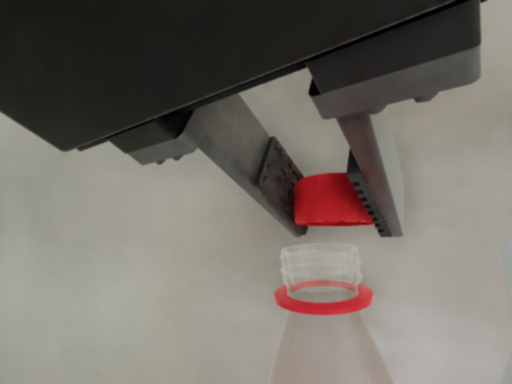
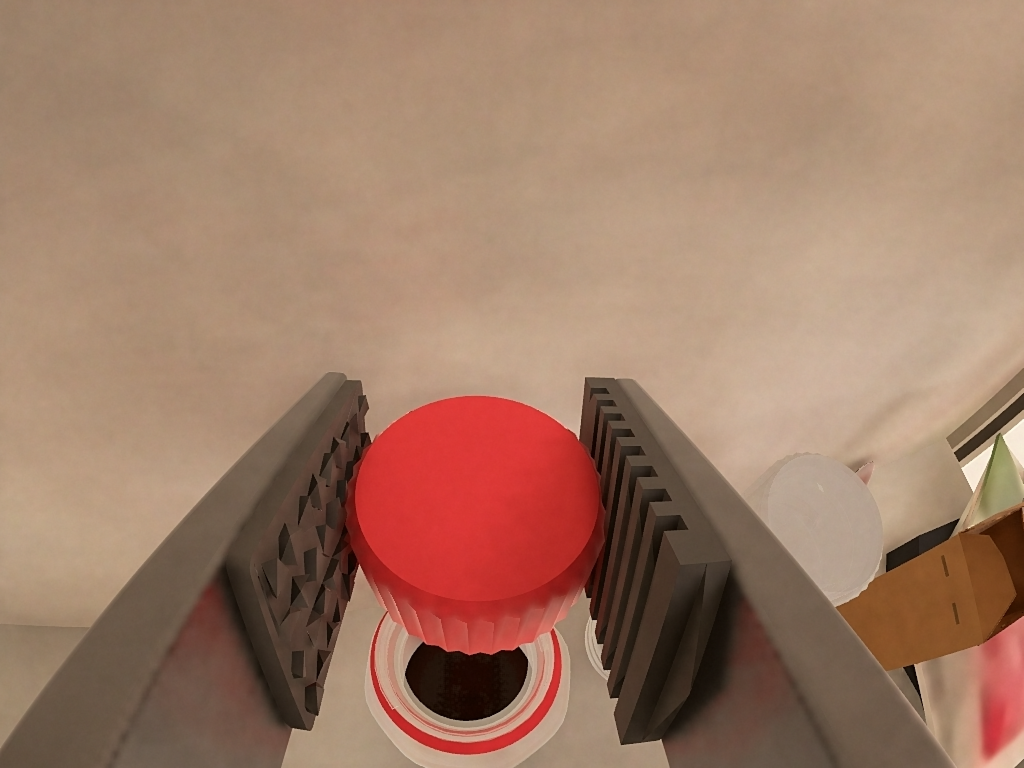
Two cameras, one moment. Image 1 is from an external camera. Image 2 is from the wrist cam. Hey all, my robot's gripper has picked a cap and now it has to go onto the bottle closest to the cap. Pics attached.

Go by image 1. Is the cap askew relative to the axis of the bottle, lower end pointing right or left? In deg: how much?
Left, 2.7 degrees
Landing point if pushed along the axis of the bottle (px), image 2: (476, 563)
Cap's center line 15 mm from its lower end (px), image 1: (334, 184)
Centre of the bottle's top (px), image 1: (318, 248)
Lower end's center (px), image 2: (477, 550)
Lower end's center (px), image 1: (336, 223)
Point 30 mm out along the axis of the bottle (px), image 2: (460, 625)
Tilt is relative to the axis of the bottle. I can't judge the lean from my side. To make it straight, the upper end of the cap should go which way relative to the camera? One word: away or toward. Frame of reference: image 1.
toward
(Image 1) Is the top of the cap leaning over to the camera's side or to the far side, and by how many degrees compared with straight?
To the far side, 8.8 degrees.
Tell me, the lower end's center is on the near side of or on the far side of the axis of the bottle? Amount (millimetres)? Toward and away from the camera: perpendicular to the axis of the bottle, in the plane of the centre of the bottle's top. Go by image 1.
Far side, 12 mm
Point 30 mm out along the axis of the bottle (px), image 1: (311, 159)
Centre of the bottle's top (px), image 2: (464, 655)
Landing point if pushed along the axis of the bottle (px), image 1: (337, 242)
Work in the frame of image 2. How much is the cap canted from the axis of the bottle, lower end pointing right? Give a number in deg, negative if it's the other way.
+0.9
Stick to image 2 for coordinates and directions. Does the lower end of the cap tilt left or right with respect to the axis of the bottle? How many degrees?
Right, 0.9 degrees
